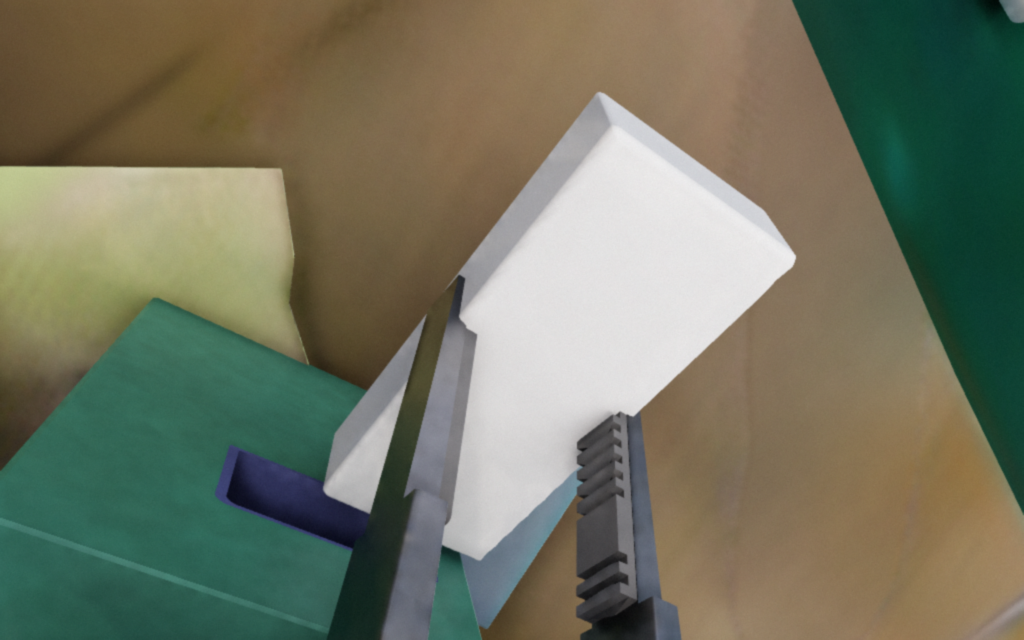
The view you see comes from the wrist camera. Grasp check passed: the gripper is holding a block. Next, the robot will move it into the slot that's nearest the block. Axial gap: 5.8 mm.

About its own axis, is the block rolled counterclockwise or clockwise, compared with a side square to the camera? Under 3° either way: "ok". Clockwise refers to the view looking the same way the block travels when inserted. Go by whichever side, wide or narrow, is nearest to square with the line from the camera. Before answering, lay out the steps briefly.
Across its leading end, its midline runs from (325, 466) to (479, 532)
Square to the camera, that would run from (340, 441) to (471, 561)
So it's rolled about 27° counterclockwise
Answer: Counterclockwise
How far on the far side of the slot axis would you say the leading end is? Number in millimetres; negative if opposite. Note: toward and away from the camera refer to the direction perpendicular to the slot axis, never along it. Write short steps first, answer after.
Leading end at (405, 501), slot at (332, 512)
Gap along the axis ≈ 5.8 mm
Pushed straight in, it lands at (394, 520)
Its miss has a component of 24.0 px away from the camera
Scale that way ≈ 1.94 px/mm
Offset = 24.0 / 1.94 = 12.4 mm
Answer: 12.4
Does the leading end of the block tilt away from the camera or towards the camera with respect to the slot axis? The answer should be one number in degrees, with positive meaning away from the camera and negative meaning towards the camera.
18
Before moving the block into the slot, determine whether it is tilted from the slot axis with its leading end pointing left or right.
Left
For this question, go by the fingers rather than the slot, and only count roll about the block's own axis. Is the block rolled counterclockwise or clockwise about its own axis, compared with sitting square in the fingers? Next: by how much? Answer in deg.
Counterclockwise, 1°
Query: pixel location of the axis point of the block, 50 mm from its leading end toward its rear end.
(523, 368)
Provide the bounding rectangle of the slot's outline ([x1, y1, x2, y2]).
[225, 450, 429, 577]
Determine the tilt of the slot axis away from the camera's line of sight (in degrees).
63°
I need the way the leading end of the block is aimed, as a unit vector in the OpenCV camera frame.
[-0.58, 0.68, 0.44]
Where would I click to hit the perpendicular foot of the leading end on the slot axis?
(344, 492)
